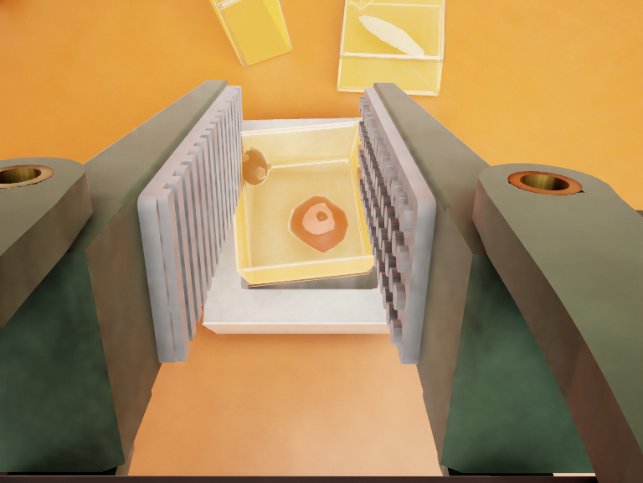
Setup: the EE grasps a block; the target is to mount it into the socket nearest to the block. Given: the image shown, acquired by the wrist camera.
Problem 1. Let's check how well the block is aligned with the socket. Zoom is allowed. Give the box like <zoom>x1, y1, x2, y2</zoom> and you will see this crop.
<zoom>180, 70, 440, 330</zoom>
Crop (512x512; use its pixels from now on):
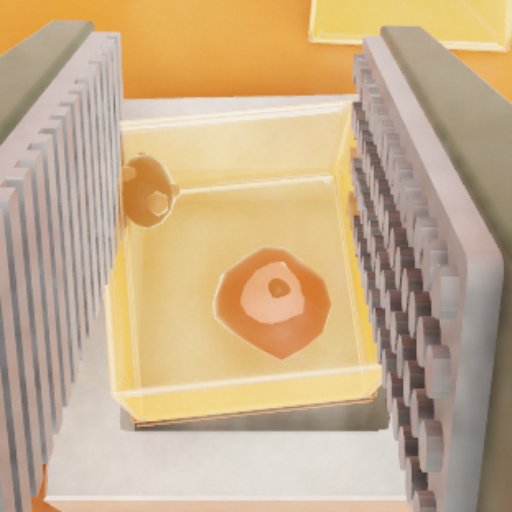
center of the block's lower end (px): (241, 293)
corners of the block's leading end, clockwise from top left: (114, 191), (341, 169), (376, 403), (132, 429)
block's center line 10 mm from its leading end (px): (240, 260)
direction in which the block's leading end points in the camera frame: [-0.02, 0.33, 0.94]
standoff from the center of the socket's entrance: 2.6 mm
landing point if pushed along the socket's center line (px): (243, 301)
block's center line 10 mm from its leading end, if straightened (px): (233, 262)
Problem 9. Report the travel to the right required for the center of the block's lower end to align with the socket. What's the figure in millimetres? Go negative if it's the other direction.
1.7
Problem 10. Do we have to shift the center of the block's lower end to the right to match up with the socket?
yes
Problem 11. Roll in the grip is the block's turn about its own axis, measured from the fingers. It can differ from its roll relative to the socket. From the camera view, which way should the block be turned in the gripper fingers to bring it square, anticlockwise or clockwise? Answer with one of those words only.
clockwise
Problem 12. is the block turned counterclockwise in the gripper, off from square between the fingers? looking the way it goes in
yes
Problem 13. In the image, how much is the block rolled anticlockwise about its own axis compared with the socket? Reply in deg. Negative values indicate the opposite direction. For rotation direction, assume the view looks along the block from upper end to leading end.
7
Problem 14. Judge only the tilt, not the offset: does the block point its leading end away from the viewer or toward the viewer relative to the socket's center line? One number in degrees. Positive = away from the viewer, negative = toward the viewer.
0
